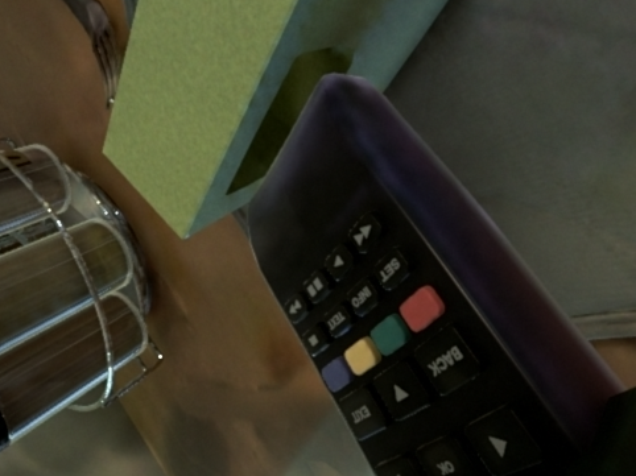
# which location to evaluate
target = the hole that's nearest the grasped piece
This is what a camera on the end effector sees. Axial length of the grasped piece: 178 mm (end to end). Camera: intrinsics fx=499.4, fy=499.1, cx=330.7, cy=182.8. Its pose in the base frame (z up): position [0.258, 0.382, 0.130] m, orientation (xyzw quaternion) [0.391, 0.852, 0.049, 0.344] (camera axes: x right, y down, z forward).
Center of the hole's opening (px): [293, 119]
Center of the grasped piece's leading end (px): [301, 140]
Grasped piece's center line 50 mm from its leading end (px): [433, 336]
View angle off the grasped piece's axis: 62 degrees
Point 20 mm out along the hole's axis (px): [353, 177]
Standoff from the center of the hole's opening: 6 mm
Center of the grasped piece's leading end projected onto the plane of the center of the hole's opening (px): [282, 121]
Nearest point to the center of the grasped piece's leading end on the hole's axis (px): [312, 138]
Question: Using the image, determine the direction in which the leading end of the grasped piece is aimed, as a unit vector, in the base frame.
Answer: [-0.02, -0.96, -0.27]
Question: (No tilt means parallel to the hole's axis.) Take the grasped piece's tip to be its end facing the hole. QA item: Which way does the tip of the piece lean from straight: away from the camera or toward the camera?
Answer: The tip leans 12° away from the camera.
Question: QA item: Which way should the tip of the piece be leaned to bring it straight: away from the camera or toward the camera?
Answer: The tip should be leaned 12° toward the camera.
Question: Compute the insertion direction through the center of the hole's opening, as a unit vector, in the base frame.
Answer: [0.00, -1.00, 0.00]
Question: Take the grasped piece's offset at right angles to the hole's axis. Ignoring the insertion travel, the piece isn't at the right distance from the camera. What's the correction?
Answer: Move it farther from the camera.
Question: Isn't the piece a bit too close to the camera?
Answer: Yes
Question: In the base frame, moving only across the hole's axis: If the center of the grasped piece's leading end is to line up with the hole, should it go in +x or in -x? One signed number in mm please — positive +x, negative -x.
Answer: 1
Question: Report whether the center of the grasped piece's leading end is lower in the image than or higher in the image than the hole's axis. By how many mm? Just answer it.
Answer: Lower, 2 mm
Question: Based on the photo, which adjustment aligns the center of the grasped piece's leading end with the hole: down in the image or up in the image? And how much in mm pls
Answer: Up, 2 mm
